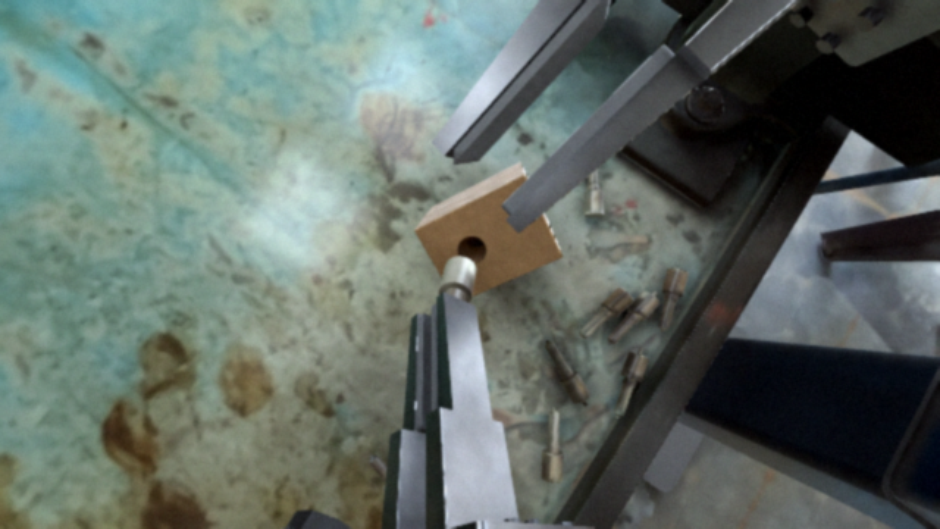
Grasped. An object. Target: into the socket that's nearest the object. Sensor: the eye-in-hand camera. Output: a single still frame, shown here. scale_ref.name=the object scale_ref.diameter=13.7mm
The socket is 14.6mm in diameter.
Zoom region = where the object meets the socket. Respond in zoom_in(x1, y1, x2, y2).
zoom_in(410, 180, 560, 330)
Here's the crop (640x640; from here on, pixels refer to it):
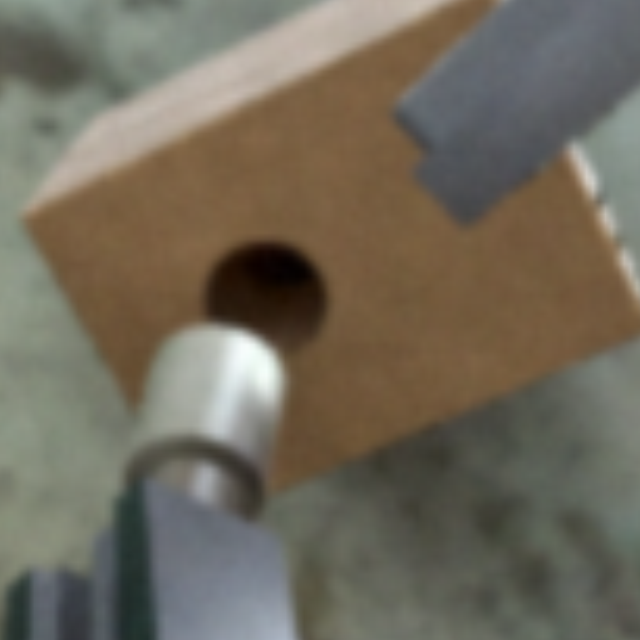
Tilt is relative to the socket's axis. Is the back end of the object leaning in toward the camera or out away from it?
away
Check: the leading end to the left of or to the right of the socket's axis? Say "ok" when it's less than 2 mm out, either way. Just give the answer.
left
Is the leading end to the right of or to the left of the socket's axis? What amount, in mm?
left, 2.9 mm
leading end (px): (219, 375)
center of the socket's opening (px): (265, 301)
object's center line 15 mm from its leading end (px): (197, 474)
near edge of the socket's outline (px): (280, 243)
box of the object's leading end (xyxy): [153, 323, 285, 424]
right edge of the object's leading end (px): (284, 390)
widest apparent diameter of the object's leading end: 133 px
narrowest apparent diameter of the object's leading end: 100 px
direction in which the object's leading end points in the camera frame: [0.12, -0.63, 0.76]
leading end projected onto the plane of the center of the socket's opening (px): (241, 296)
